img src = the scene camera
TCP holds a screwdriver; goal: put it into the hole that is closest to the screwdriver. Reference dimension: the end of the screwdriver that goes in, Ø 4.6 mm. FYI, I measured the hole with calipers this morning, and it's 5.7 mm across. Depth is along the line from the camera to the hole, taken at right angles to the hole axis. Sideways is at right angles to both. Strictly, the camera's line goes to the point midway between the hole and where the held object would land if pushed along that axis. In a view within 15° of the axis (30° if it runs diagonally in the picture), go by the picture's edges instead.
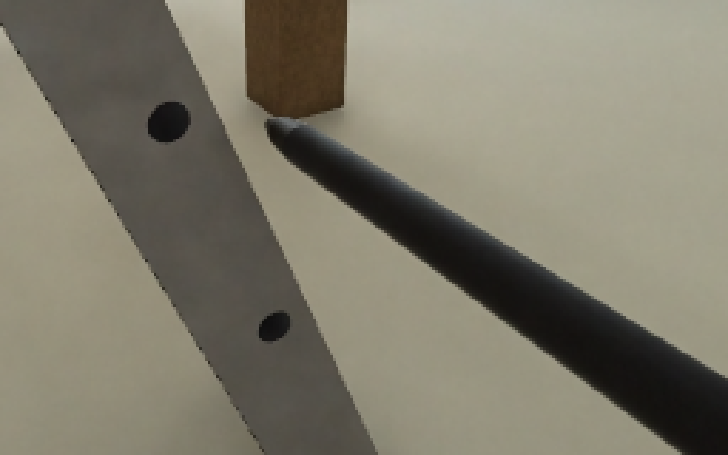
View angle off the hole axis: 31 deg

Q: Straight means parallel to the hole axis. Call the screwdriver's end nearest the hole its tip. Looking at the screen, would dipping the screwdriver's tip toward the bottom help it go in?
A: No
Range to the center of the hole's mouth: 8.1 cm
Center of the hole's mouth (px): (168, 122)
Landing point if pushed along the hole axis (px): (239, 97)
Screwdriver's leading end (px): (270, 123)
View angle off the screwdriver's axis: 35 deg
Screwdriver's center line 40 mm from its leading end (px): (584, 337)

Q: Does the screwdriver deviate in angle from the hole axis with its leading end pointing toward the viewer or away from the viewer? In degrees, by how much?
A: Away, 3 deg

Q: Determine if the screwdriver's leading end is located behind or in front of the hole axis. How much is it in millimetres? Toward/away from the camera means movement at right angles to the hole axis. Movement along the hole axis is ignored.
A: Behind, 4.9 mm

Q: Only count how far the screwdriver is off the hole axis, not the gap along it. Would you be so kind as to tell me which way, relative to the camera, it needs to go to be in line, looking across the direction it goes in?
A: Toward the camera
